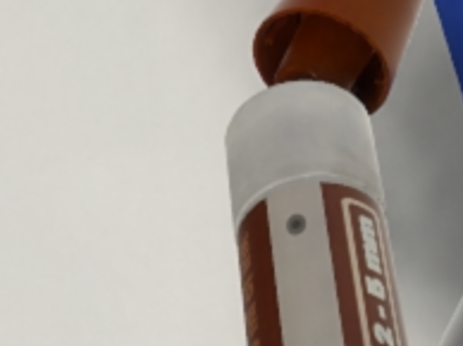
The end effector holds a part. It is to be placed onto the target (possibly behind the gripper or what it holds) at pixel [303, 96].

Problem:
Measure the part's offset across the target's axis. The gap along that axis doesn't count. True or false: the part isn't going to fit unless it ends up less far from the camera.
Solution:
False
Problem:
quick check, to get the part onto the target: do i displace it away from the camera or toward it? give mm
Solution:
away from the camera, 1.0 mm
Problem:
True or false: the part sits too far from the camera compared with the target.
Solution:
False
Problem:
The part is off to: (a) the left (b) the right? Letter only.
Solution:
b
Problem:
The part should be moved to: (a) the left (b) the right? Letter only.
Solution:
a
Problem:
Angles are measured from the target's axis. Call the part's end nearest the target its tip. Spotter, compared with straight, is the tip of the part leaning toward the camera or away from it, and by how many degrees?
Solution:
Away from the camera, 12°
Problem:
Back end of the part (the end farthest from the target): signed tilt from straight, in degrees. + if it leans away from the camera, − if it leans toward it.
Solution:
-12°
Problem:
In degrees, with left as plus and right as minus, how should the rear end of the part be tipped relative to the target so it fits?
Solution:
+25°
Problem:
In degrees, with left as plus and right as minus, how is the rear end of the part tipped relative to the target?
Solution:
-25°
